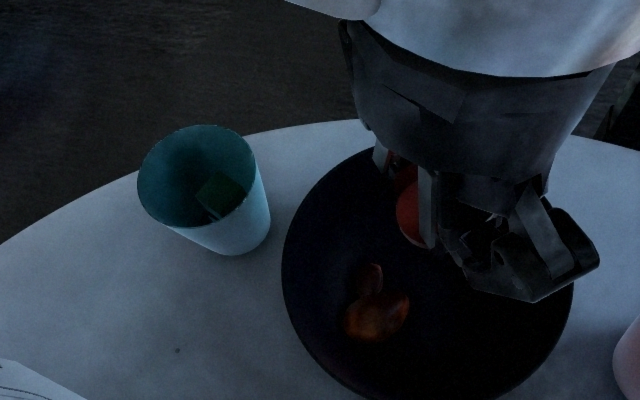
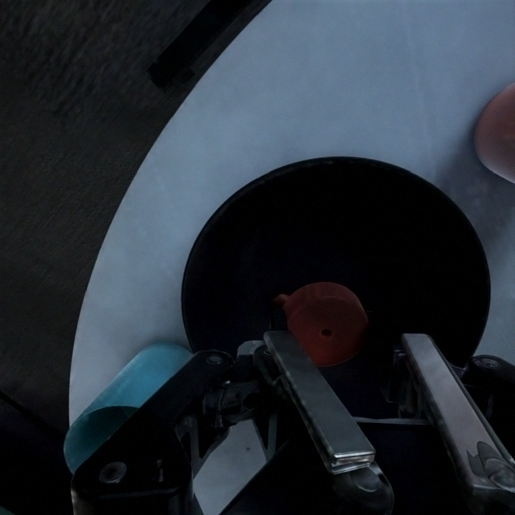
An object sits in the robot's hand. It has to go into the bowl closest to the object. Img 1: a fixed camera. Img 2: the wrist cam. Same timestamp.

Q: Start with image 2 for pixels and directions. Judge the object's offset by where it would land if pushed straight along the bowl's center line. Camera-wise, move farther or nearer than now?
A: Farther
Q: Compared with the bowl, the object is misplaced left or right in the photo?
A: Left
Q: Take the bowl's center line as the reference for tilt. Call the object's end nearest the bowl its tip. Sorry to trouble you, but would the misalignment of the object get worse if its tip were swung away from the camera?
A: No
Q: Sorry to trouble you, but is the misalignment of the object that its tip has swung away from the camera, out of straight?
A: No
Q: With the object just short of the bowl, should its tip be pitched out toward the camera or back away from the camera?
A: Back away from the camera
